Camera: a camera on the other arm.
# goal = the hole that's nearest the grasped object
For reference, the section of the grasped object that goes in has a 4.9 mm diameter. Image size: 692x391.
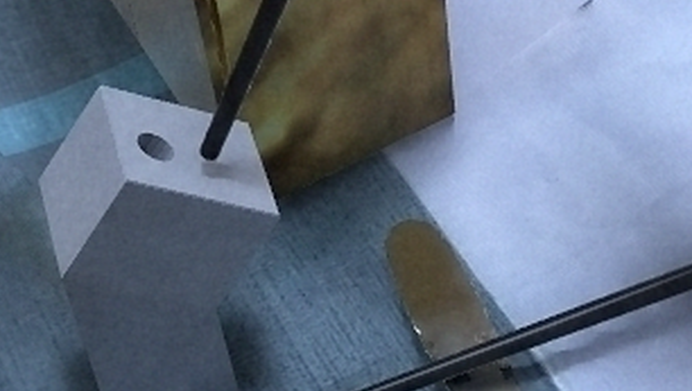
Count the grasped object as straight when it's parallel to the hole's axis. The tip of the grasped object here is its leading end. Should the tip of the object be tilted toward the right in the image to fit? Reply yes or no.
no
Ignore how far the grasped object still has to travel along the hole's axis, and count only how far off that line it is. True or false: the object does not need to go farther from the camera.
True
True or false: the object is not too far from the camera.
False
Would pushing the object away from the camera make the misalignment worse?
Yes
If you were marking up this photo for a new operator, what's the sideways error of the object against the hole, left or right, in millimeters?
Right, 10.7 mm
